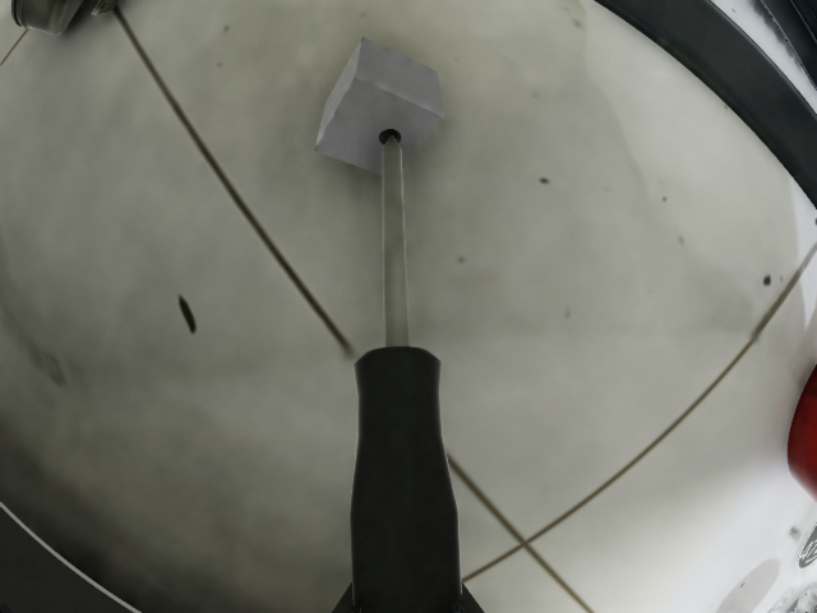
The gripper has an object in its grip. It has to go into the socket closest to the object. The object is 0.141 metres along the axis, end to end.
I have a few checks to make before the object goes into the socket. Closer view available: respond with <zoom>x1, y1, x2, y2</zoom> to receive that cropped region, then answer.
<zoom>330, 70, 480, 220</zoom>
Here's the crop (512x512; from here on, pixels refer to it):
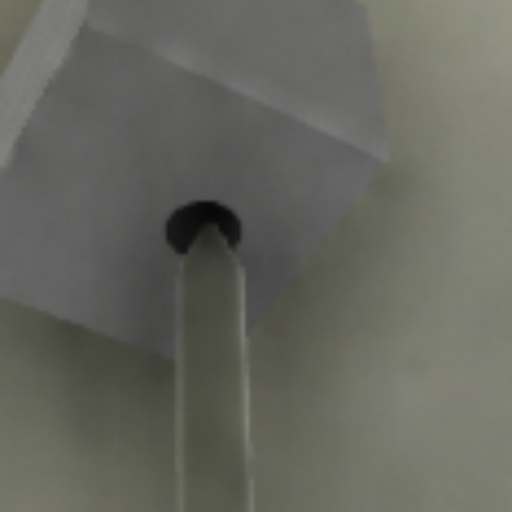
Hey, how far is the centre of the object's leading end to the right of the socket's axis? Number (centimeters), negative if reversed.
0.0
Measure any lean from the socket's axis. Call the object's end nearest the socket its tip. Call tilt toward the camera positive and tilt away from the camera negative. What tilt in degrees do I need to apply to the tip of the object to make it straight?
-4°
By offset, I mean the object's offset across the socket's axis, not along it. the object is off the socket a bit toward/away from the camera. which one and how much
toward, 2 mm
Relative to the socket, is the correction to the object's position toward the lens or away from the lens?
Away from the lens
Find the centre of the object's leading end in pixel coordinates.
[209, 226]
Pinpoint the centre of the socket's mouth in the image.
[203, 231]
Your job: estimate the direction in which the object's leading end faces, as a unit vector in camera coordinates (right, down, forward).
[-0.04, -0.91, 0.41]
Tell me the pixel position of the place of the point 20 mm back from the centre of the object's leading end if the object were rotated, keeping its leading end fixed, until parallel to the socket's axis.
[206, 399]
